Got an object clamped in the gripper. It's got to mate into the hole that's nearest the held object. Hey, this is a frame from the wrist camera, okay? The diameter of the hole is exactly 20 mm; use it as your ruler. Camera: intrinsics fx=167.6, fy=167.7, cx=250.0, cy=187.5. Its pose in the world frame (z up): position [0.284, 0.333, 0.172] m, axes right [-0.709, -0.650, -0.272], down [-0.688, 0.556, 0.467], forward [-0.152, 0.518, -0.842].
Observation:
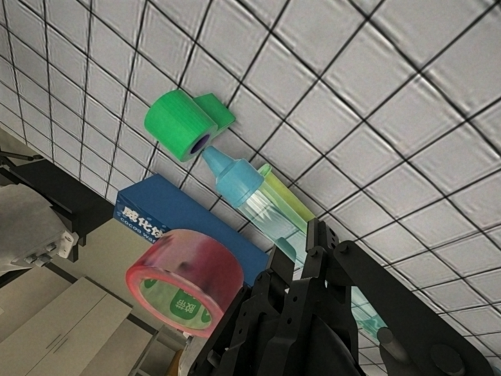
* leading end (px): (206, 150)
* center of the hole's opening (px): (200, 144)
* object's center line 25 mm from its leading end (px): (229, 173)
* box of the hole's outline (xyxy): [190, 134, 209, 153]
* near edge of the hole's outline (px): (197, 141)
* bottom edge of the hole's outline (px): (190, 153)
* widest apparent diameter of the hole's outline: 27 px
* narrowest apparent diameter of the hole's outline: 6 px
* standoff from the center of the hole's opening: 5.5 mm
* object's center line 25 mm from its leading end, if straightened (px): (229, 172)
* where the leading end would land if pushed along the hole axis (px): (201, 145)
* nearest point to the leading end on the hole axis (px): (205, 149)
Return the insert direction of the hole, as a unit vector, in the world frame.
[1.00, 0.00, 0.00]
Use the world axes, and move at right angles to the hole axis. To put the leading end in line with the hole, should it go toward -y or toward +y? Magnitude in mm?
2.2 mm -y
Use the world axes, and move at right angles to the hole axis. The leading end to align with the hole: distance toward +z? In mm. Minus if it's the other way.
3.4
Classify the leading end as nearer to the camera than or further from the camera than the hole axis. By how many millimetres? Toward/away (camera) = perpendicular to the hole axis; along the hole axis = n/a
Unclear from this view: somewhere between 2.0 mm nearer and 12.0 mm further. I'd look again from closer, or from another side.
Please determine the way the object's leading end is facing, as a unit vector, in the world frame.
[1.00, 0.02, -0.06]
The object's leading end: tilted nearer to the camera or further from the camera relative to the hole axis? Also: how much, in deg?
3° further
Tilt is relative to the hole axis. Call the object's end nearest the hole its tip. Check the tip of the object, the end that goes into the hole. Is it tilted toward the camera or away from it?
Away from it
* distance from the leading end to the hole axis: 4.1 mm
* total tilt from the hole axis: 3°
